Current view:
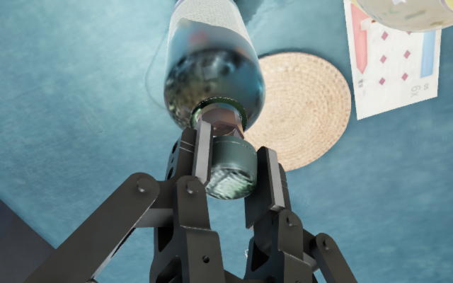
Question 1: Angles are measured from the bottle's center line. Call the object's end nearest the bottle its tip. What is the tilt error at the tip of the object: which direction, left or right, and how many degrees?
Right, 10°

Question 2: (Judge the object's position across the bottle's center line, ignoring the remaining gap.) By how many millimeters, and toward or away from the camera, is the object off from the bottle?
3.7 mm away from the camera.

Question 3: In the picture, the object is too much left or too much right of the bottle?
Too much right

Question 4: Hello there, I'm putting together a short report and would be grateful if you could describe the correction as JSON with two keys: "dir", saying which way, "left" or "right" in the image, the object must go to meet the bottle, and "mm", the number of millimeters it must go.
{"dir": "left", "mm": 2.4}

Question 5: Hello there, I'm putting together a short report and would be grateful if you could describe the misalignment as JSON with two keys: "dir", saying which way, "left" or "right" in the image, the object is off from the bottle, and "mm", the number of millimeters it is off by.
{"dir": "right", "mm": 2.4}

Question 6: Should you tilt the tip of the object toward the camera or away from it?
away

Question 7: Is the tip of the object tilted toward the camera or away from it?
toward
